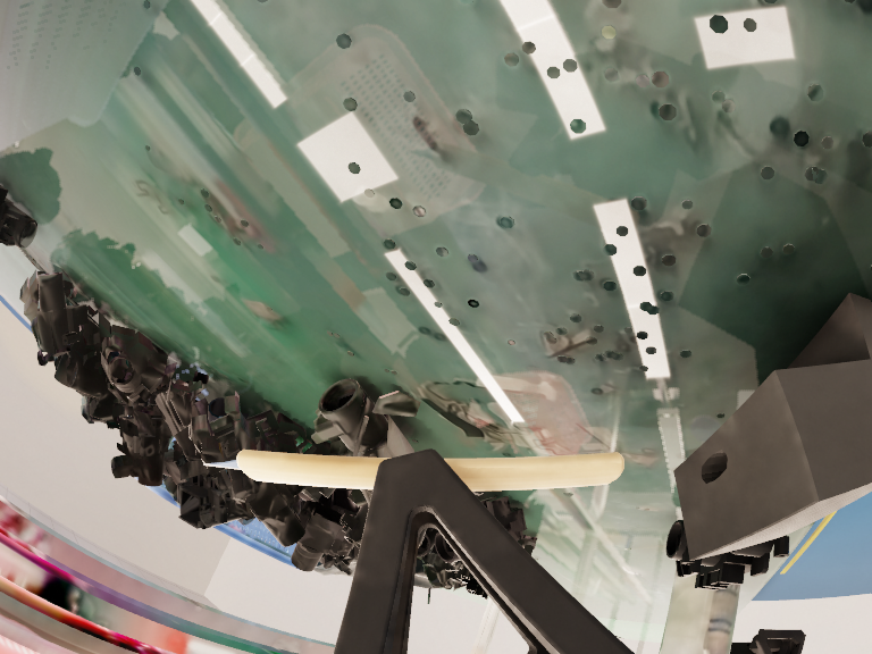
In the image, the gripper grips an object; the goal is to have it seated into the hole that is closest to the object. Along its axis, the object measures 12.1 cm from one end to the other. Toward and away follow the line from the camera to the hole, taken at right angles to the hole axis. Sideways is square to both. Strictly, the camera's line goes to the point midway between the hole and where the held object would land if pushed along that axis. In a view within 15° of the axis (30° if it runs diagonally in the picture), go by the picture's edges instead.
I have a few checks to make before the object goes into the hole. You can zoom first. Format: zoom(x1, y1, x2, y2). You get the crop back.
zoom(450, 230, 860, 640)
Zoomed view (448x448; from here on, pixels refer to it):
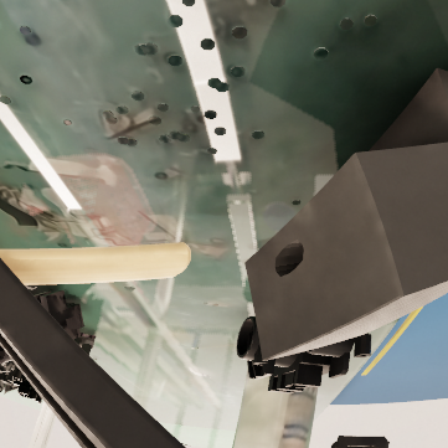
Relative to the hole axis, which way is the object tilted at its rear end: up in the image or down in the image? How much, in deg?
up, 1 degree
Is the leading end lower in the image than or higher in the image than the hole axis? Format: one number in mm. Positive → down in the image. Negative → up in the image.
-3.3
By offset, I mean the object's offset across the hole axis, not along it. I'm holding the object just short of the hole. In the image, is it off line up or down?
up
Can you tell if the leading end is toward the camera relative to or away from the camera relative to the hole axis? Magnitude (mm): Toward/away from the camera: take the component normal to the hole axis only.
away, 2.4 mm
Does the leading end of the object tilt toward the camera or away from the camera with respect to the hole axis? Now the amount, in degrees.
0 degrees
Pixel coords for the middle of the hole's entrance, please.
x=288, y=258
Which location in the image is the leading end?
x=183, y=260
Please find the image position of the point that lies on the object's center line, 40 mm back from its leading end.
x=22, y=267
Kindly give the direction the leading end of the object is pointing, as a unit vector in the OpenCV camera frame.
[1.00, -0.02, -0.06]
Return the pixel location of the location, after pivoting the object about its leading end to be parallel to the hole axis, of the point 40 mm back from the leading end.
x=22, y=270
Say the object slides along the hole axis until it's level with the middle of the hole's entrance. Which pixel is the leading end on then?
x=283, y=247
